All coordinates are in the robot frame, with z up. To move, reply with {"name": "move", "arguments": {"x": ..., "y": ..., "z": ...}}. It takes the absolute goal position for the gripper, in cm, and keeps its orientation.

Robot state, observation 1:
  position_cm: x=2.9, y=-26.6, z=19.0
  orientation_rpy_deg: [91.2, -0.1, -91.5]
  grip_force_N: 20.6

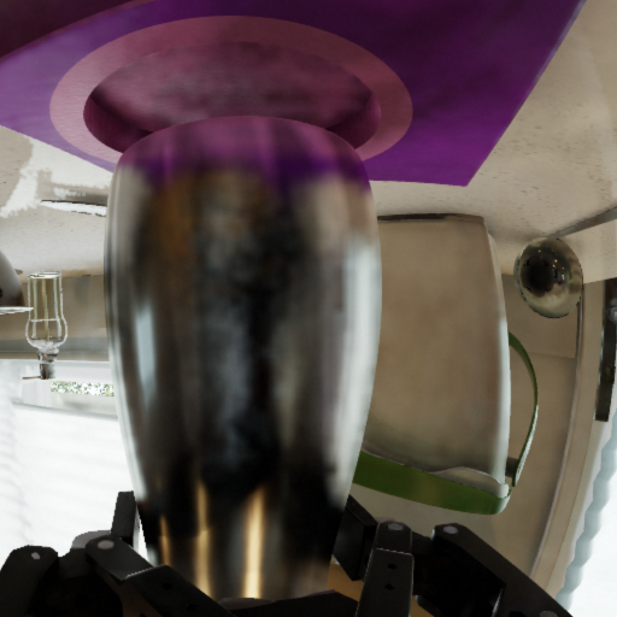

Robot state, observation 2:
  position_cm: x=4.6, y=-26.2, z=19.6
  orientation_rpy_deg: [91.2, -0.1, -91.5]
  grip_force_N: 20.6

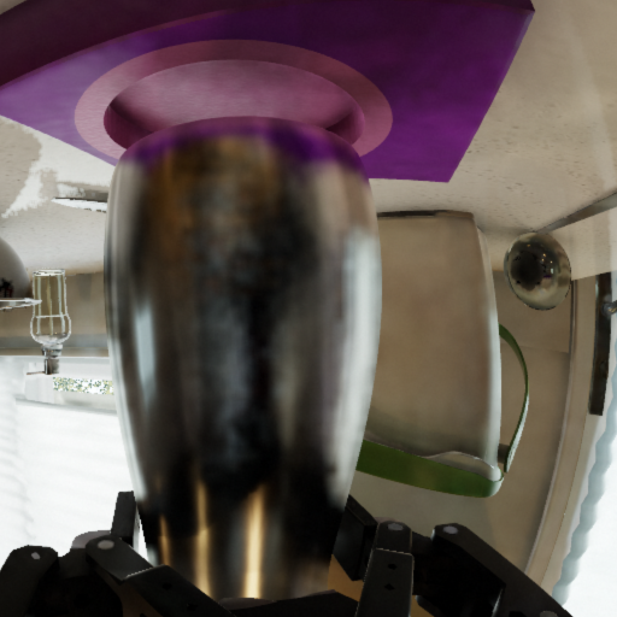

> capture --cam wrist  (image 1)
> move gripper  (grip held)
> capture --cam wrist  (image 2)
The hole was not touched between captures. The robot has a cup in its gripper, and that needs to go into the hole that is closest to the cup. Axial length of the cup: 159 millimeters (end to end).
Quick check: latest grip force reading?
20.6 N
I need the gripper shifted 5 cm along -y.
{"name": "move", "arguments": {"x": 4.6, "y": -31.2, "z": 19.6}}
